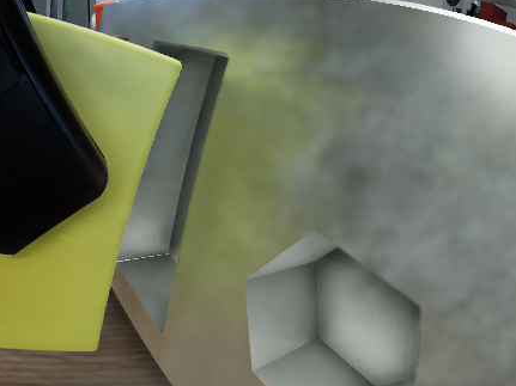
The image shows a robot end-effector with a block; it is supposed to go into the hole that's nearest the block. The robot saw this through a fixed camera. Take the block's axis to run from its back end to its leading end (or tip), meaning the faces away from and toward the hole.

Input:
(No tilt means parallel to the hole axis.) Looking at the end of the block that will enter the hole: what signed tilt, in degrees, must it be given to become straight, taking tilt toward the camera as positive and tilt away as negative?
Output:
-5.2°

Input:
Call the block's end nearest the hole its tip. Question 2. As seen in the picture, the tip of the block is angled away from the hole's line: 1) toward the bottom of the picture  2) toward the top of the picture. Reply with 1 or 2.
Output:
1

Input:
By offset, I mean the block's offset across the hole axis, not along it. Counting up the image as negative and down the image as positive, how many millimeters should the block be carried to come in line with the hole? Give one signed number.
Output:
-2.3 mm
